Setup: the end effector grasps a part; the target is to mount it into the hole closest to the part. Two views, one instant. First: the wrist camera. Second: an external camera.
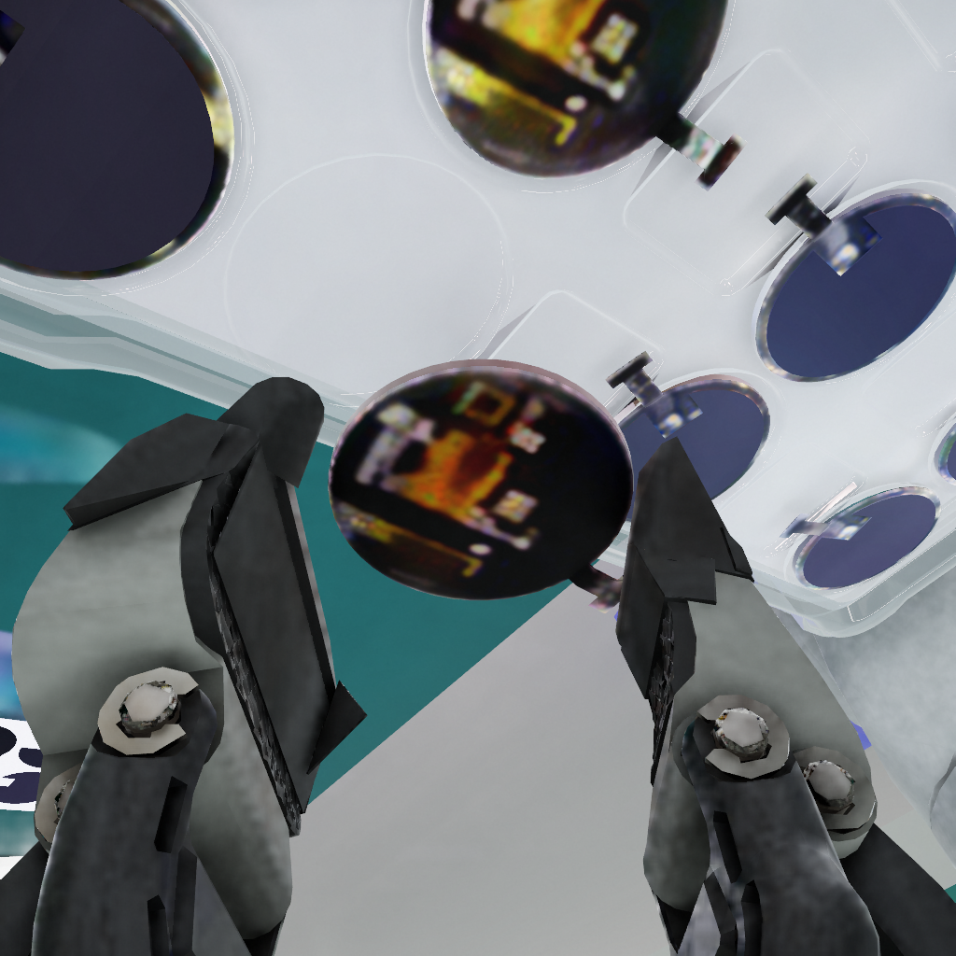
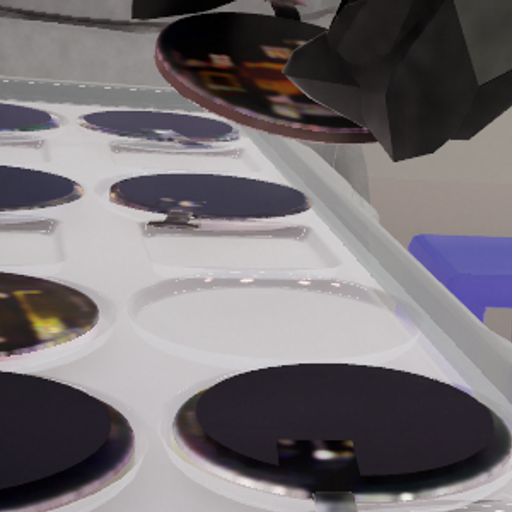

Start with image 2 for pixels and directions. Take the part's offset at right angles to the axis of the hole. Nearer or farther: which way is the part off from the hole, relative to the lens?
Farther
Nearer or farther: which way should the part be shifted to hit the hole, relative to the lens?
Nearer
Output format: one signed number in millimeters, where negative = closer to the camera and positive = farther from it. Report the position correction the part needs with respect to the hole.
-13.8
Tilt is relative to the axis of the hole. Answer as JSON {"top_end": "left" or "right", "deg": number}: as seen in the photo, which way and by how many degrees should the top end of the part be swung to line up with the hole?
{"top_end": "left", "deg": 7}
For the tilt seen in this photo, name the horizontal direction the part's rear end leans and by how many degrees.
Right, 7°
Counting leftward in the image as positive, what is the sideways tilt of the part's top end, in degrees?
-7°
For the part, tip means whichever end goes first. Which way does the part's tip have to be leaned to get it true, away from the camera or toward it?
Toward
